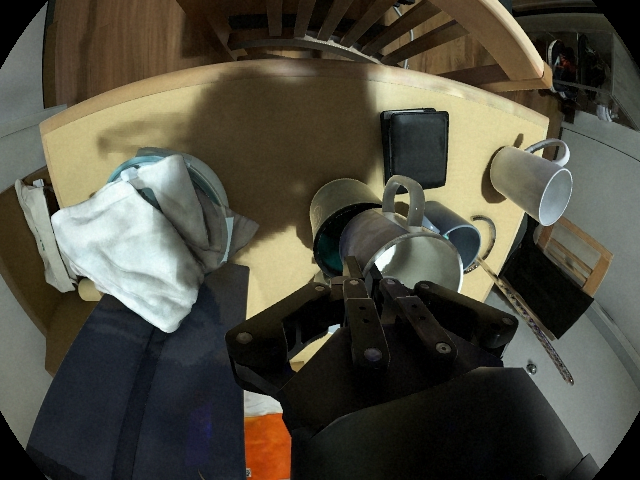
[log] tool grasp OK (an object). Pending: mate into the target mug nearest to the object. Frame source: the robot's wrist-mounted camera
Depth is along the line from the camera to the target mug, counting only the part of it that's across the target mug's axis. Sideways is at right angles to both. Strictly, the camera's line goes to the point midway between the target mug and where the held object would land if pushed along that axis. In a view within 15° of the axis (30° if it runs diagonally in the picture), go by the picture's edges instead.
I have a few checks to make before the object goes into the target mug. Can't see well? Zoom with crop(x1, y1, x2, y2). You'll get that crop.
crop(300, 150, 520, 370)
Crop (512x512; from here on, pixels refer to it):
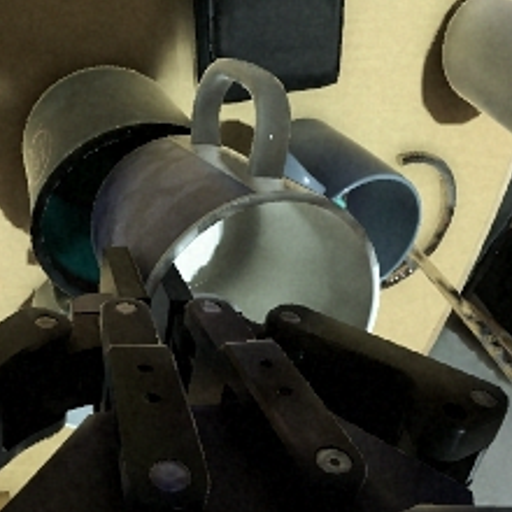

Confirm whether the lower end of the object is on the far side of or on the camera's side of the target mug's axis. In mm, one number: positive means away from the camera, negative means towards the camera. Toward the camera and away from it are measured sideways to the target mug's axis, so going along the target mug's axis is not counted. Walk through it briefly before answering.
Leading end at (178, 222), target mug at (142, 226)
Gap along the axis ≈ 22.4 mm
Pushed straight in, it lands at (162, 195)
Its miss has a component of 18.4 px towards the camera
Scale that way ≈ 1.74 px/mm
Offset = 18.4 / 1.74 = 10.6 mm
Final answer: -10.6

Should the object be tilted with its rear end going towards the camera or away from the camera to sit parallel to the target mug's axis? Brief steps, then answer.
Leading end at (178, 222)
50 mm back along its center line: (217, 268)
If it were straight, that would be at (219, 300)
The difference has a component of 25.8 px towards the camera
At about 1.96 px/mm, that's 25.8 / 1.96 = 13.2 mm
Its rear end leans asin(13.2 / 50) = 15° that way, so its leading end points away from the camera
Final answer: away

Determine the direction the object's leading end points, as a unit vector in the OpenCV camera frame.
[-0.07, -0.29, 0.96]

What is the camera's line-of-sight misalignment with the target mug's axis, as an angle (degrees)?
38

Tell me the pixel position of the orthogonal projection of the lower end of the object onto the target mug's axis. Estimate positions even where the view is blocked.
(155, 255)
